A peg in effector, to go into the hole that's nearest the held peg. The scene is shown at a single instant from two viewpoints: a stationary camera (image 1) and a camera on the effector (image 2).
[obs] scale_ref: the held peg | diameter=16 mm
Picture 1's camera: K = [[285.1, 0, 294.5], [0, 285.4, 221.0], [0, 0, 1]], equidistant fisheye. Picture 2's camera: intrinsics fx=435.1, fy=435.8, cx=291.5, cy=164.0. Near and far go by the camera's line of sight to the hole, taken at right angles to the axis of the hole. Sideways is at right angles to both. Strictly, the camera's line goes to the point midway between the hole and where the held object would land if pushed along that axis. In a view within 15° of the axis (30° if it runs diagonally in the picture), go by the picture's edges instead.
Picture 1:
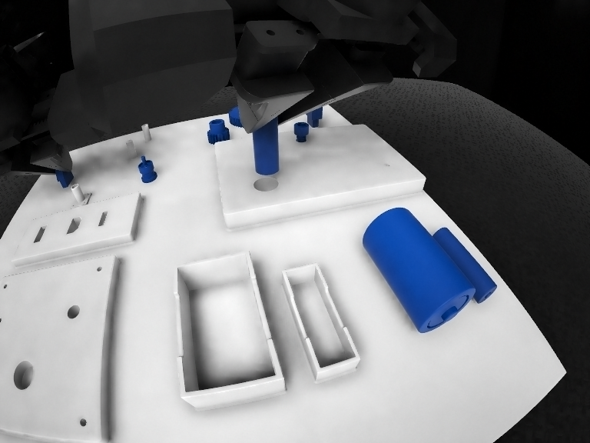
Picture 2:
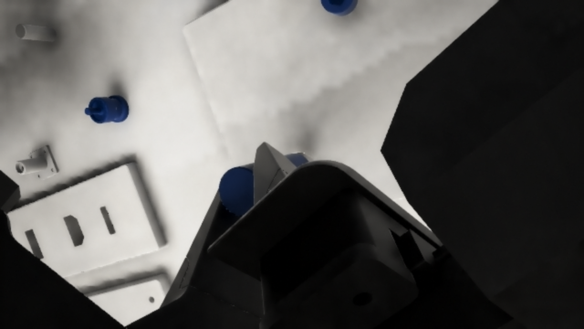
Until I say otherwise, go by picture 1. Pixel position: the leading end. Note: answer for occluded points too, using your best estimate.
(267, 169)
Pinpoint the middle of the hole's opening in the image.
(266, 183)
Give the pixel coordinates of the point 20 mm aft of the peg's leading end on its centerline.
(265, 142)
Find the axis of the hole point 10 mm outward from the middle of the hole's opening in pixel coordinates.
(265, 171)
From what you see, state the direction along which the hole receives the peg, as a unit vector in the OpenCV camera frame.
[0.00, 0.75, 0.67]
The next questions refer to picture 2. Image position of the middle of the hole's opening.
(299, 171)
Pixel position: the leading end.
(294, 172)
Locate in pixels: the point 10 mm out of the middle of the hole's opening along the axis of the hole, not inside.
(292, 175)
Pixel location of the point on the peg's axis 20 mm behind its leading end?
(276, 178)
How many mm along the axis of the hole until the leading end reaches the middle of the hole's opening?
10 mm
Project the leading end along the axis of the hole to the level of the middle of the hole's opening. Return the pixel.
(302, 167)
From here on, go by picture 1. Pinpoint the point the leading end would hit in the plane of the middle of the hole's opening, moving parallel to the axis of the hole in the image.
(268, 182)
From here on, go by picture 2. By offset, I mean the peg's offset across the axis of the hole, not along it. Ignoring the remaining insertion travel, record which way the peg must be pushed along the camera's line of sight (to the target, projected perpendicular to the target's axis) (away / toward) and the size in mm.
Away, 2 mm
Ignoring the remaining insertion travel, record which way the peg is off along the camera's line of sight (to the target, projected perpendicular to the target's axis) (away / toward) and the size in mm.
Toward, 2 mm
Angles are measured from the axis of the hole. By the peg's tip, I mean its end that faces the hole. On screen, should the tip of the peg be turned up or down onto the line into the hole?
up
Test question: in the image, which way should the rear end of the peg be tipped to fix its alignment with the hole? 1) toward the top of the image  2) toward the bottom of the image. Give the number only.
2
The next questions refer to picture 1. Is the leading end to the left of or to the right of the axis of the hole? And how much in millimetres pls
2 mm right
